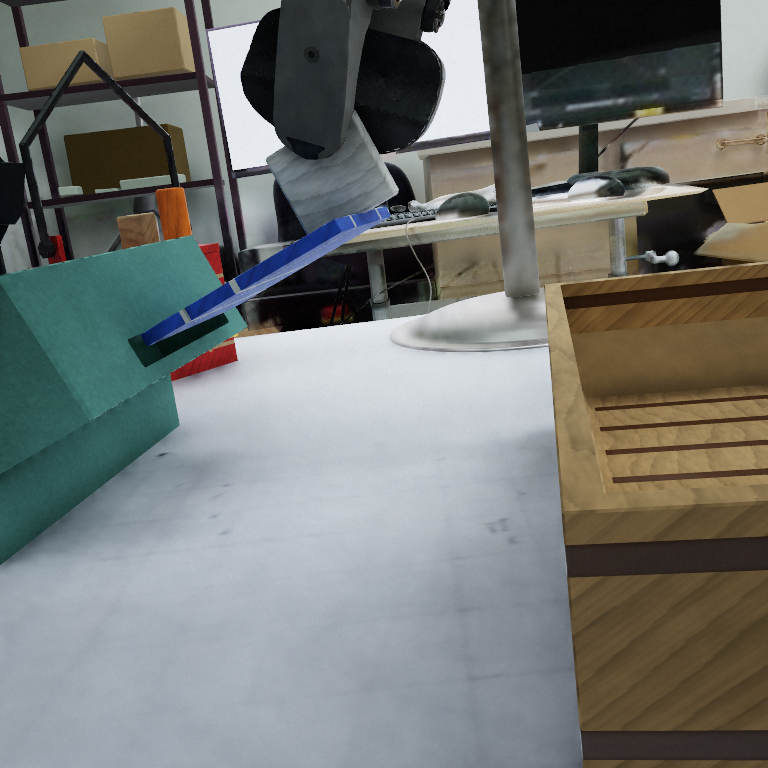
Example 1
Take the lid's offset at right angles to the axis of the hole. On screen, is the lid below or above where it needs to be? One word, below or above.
above
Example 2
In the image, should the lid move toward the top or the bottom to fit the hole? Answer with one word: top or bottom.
bottom
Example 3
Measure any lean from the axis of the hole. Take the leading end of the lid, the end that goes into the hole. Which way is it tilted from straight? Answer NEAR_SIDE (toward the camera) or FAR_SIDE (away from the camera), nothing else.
FAR_SIDE
